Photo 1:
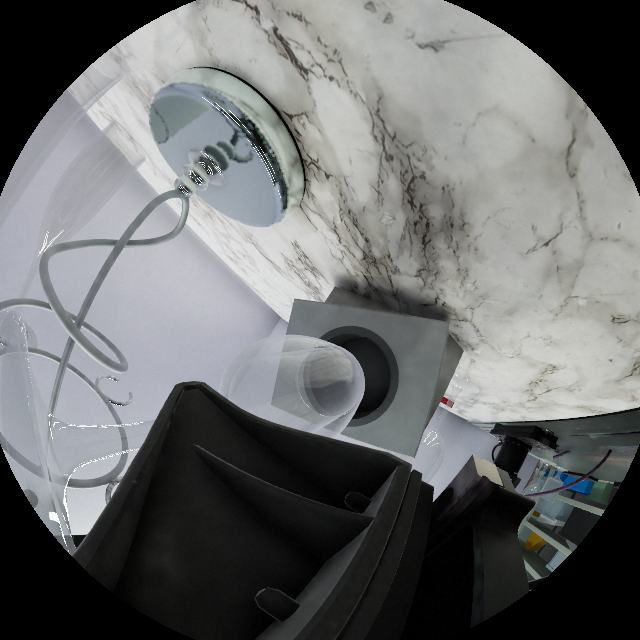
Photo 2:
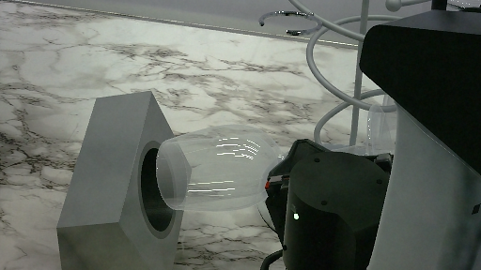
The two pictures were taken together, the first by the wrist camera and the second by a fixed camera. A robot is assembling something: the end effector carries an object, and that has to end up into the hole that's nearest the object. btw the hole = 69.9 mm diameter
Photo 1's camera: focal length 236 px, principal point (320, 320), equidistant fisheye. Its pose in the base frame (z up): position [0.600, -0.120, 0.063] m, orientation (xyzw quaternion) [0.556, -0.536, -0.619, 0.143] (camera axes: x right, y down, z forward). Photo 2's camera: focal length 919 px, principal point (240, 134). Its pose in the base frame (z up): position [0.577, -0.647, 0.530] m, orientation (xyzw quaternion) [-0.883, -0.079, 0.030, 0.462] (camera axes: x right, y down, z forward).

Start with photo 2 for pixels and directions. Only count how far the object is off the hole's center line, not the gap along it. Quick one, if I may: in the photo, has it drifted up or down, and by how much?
Up, 11.3 mm
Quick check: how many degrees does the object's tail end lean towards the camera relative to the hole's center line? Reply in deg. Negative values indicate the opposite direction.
5
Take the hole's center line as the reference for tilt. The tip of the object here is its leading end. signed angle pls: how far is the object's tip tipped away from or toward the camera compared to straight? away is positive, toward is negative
+5°
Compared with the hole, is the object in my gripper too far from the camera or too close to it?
It's too far from the camera.
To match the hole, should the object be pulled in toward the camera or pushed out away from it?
Pulled in
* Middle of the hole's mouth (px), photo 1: (347, 376)
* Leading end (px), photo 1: (328, 382)
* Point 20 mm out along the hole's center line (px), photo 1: (337, 378)
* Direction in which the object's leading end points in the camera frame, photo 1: [0.44, 0.09, 0.89]
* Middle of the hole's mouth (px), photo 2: (158, 189)
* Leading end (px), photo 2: (172, 174)
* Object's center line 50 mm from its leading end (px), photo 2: (227, 167)
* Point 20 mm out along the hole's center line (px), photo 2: (180, 187)
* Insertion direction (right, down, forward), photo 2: [-0.95, 0.11, 0.29]
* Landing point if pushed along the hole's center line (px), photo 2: (157, 176)
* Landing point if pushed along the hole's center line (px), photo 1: (335, 381)
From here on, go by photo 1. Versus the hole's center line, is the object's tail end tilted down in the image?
Yes
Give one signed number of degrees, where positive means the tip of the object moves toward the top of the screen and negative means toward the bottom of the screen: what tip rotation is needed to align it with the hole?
-5
